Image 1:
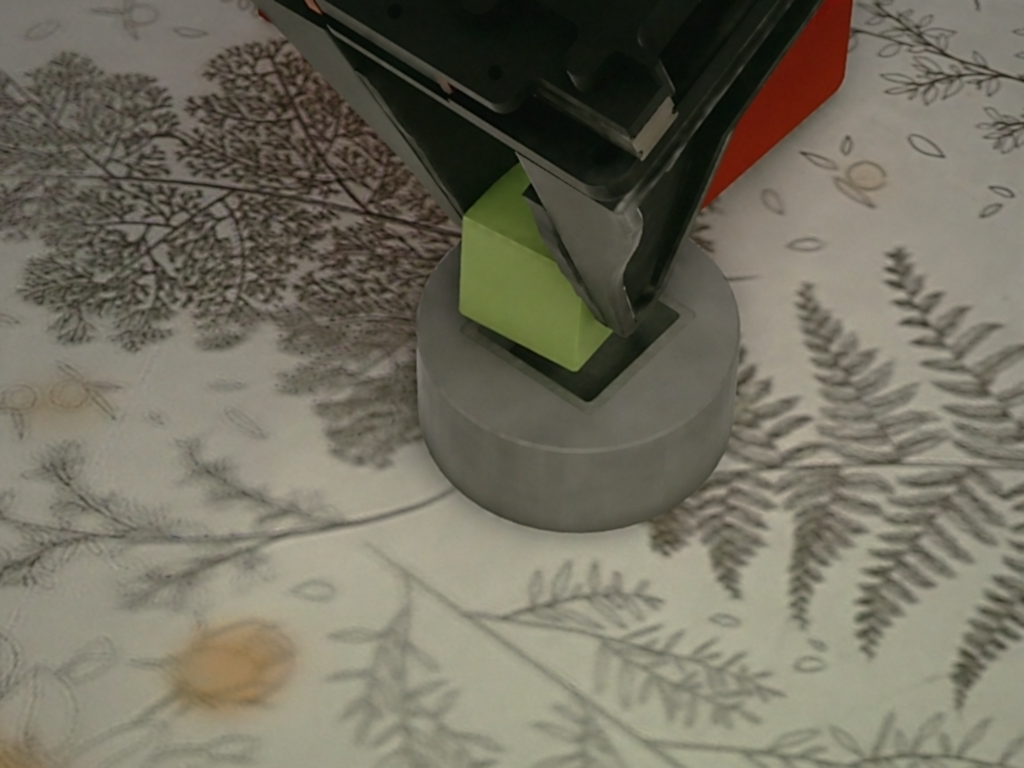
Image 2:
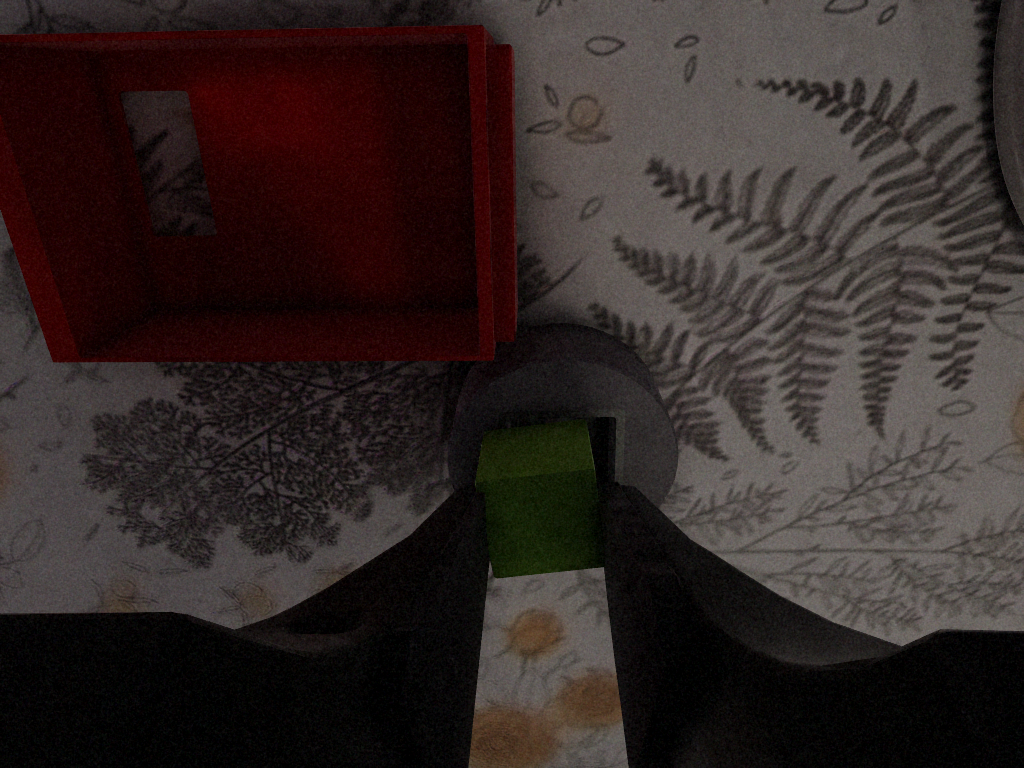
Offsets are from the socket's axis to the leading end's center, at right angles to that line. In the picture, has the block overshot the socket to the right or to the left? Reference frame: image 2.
It has overshot to the left.

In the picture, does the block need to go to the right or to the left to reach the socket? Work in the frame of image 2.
It needs to go to the right.

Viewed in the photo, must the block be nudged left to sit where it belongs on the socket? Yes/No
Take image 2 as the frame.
No

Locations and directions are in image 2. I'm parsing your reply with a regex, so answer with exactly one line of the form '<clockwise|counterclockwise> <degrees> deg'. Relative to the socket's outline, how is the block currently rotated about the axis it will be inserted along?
counterclockwise 6 deg

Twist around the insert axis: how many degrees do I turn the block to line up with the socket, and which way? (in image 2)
6°, clockwise

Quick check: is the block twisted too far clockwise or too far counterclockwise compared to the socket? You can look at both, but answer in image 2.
counterclockwise

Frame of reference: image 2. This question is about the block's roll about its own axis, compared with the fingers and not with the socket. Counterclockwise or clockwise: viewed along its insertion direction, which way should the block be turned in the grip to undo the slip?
It should be turned clockwise in the grip.

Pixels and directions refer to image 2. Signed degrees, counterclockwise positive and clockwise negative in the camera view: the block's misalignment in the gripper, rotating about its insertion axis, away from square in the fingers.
7°

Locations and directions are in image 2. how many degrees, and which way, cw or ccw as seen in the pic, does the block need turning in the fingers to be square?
7° cw

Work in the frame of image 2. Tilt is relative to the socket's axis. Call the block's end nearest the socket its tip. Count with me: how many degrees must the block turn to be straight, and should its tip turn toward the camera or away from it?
4 degrees, toward the camera.

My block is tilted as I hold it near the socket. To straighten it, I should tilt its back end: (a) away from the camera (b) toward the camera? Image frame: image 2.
a

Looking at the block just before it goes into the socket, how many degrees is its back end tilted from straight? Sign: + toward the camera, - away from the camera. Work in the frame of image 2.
+4°
